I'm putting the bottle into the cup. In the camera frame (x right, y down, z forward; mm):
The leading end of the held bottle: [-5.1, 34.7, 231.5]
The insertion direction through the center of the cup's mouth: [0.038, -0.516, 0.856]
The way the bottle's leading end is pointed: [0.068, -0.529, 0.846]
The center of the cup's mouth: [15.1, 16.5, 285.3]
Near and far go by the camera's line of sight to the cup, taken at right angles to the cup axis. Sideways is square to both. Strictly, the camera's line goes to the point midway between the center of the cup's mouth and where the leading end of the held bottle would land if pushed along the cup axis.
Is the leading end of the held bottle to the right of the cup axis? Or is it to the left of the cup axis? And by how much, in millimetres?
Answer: Left, 18.4 mm
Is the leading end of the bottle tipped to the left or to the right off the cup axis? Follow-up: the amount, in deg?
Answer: Right, 2°
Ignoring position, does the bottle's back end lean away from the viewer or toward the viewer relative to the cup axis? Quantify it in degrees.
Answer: Away, 1°
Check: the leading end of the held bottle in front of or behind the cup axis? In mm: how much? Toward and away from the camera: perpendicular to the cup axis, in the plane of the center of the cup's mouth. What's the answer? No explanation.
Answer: In front, 11.9 mm
